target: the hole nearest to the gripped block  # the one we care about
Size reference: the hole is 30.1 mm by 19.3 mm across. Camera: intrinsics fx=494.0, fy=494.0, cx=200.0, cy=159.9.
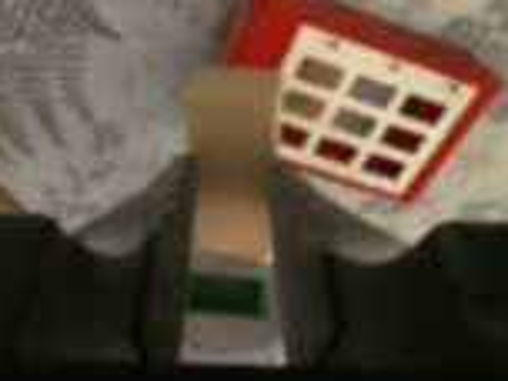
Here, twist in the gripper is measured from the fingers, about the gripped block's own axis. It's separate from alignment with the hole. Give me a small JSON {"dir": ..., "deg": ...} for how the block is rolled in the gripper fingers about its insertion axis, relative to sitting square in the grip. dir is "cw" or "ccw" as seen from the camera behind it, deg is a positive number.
{"dir": "cw", "deg": 10}
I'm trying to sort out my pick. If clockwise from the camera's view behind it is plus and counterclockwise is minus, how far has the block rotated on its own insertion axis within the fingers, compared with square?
10°
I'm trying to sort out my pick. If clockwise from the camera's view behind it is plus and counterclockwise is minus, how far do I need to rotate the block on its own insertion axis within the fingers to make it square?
-10°
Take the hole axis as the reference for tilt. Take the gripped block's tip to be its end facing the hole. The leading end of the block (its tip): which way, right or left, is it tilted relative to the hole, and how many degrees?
Right, 7°
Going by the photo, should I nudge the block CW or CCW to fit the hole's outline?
Nudge it 10° CCW.
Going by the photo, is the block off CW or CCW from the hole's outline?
It's off 10° CW.
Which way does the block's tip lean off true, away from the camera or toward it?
Away
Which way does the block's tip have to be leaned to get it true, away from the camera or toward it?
Toward
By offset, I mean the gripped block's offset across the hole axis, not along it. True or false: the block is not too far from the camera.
True
